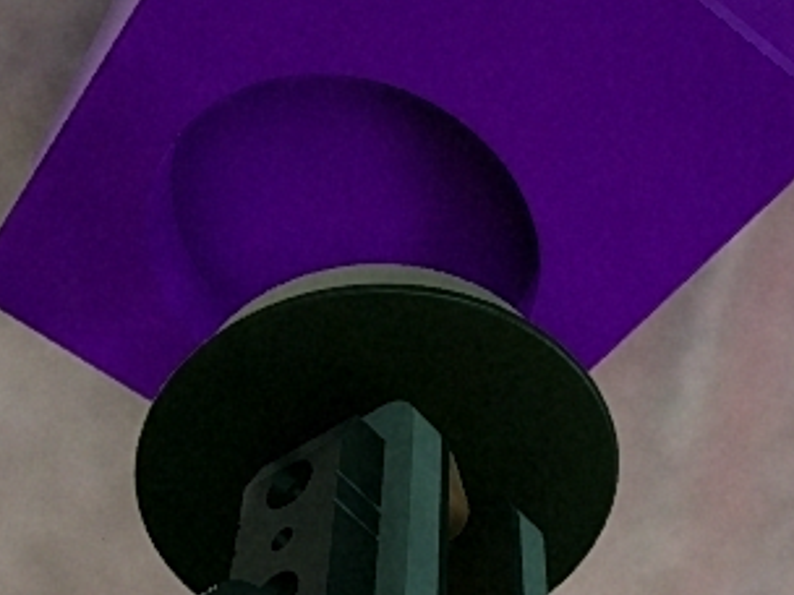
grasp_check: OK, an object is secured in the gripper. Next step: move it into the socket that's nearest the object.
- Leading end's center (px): (376, 422)
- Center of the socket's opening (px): (341, 259)
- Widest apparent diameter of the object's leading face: 381 px
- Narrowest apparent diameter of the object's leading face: 295 px
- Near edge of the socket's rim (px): (390, 85)
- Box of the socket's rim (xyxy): [146, 74, 539, 415]
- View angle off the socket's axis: 34°
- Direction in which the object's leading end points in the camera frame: [-0.07, -0.64, 0.77]
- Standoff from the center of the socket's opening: 39 mm
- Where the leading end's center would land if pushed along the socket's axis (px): (417, 264)
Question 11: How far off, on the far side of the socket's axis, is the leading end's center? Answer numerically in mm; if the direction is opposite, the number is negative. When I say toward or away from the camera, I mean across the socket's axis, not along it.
-3
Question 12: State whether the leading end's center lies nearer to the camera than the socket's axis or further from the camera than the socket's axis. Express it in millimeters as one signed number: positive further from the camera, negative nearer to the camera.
-3
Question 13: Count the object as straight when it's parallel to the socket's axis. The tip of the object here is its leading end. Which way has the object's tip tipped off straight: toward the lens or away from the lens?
Away from the lens, by 3°.
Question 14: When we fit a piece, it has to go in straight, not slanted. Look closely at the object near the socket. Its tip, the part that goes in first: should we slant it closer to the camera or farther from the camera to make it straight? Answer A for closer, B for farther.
A
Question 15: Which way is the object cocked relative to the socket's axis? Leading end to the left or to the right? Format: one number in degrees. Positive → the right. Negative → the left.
-11
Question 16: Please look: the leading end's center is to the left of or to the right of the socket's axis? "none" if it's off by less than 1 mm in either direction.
Right
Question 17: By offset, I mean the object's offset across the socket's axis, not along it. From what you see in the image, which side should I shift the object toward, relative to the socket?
The left
